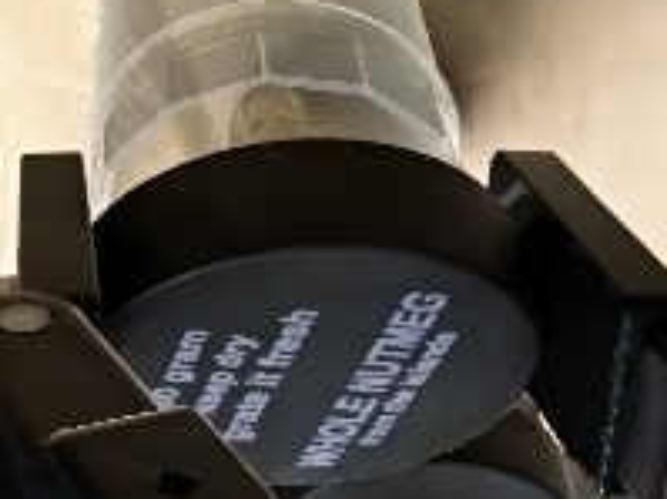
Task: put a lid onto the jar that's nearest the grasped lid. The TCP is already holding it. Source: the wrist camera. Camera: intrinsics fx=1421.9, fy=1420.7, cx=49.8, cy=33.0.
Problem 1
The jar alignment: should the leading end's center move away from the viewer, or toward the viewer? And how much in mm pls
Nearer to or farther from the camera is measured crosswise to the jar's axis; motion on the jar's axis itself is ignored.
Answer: 0.4 mm toward
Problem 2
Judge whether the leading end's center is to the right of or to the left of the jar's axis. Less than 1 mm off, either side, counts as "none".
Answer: none
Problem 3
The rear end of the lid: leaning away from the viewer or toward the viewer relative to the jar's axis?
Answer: away
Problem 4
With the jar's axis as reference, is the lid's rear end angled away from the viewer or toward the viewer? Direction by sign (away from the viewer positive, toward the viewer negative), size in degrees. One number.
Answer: 12
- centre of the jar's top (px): [279, 225]
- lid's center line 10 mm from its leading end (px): [301, 354]
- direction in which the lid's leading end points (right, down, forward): [0.00, -0.73, 0.69]
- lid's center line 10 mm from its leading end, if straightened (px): [299, 342]
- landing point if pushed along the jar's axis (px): [283, 227]
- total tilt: 12 deg
